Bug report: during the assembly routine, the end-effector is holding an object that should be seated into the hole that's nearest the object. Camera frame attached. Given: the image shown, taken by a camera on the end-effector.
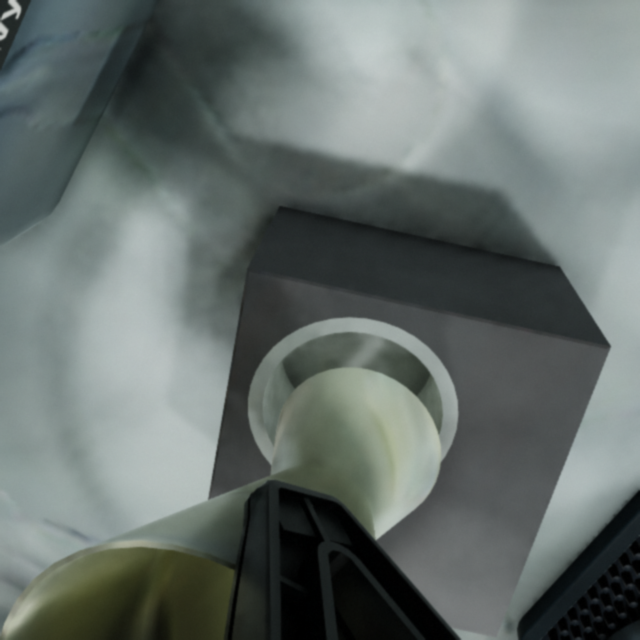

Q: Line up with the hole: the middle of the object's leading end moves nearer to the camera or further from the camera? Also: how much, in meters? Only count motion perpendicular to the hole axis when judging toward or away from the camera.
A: 0.0057 m nearer
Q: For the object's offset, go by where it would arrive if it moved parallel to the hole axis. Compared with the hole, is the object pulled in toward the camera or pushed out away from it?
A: Pushed out
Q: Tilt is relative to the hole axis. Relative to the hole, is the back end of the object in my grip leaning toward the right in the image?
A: No
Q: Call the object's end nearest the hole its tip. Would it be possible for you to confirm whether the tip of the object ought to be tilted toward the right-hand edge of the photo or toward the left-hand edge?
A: It ought to be tilted toward the left-hand edge.
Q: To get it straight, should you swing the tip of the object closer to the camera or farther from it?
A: closer
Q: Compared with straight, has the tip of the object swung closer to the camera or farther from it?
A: farther
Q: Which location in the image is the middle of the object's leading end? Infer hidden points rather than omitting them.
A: [356, 447]
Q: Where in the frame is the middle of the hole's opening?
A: [351, 414]
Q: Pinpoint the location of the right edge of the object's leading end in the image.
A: [440, 463]
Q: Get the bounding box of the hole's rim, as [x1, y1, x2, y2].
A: [262, 332, 442, 489]
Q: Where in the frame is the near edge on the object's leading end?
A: [364, 368]
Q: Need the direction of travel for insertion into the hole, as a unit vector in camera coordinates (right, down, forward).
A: [0.08, -0.39, 0.92]
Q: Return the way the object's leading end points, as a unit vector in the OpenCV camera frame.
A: [0.28, -0.26, 0.93]
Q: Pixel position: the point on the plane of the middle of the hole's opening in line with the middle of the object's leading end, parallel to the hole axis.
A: [357, 433]
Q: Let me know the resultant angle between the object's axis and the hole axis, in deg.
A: 14
